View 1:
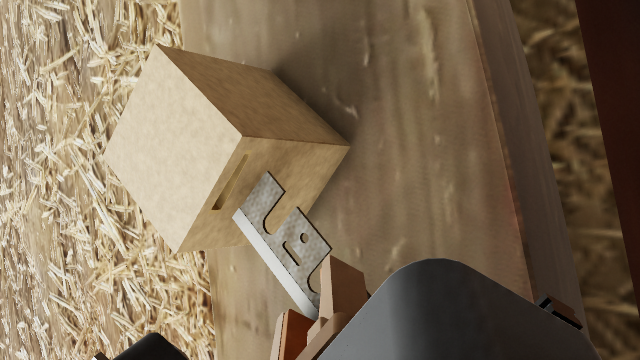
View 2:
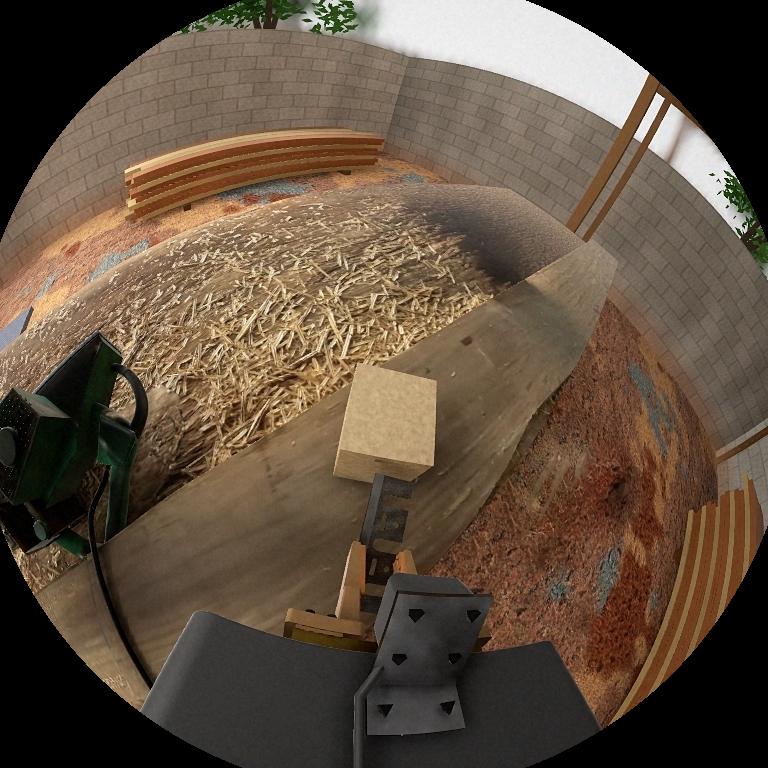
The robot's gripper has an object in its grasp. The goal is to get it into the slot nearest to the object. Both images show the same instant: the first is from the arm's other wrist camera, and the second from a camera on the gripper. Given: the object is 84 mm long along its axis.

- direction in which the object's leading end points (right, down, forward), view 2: [0.21, -0.82, 0.53]
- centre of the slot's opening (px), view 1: (231, 182)
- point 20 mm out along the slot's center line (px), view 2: (392, 495)
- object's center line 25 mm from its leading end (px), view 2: (386, 517)
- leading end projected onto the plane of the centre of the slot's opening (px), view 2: (395, 465)
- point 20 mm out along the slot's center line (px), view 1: (262, 217)
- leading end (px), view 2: (394, 477)
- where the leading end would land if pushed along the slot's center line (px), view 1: (238, 181)
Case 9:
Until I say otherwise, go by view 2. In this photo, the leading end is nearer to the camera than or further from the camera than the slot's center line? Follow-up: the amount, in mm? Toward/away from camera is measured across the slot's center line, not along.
3.5 mm further
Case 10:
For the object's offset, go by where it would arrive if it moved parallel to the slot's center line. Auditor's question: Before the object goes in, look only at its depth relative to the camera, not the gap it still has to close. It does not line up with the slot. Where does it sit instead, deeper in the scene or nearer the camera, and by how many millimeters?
Deeper in the scene, 3.5 mm
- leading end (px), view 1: (250, 194)
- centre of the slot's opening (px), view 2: (396, 464)
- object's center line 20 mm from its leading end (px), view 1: (281, 234)
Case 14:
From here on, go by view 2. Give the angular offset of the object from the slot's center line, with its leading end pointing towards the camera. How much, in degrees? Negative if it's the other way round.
+0.7
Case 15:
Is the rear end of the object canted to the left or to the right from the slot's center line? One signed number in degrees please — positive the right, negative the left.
-5.4
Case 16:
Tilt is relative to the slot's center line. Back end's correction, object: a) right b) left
a
